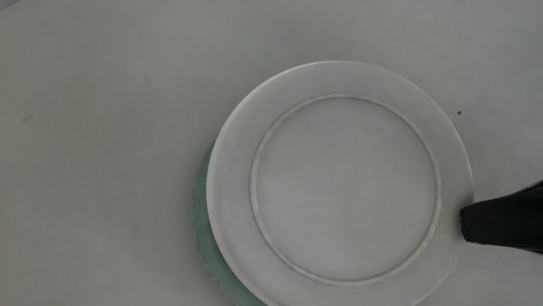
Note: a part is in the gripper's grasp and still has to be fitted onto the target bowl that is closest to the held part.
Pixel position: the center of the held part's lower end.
(338, 187)
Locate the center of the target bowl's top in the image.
(311, 204)
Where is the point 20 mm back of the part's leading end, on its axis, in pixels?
(345, 186)
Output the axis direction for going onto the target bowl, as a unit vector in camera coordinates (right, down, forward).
[-0.05, 0.23, 0.97]
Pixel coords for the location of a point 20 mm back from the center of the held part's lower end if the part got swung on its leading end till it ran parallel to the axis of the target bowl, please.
(345, 183)
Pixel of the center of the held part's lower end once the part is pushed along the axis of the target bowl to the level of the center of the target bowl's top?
(329, 193)
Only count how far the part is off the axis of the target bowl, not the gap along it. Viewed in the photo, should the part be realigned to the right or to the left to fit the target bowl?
Left
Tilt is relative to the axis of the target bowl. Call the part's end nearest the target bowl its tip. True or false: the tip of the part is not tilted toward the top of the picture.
False
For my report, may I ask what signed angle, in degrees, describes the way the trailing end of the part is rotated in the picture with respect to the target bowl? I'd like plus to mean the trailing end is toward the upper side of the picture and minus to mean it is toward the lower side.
-5°
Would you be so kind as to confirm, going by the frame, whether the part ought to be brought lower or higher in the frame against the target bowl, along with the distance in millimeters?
Lower, 9 mm
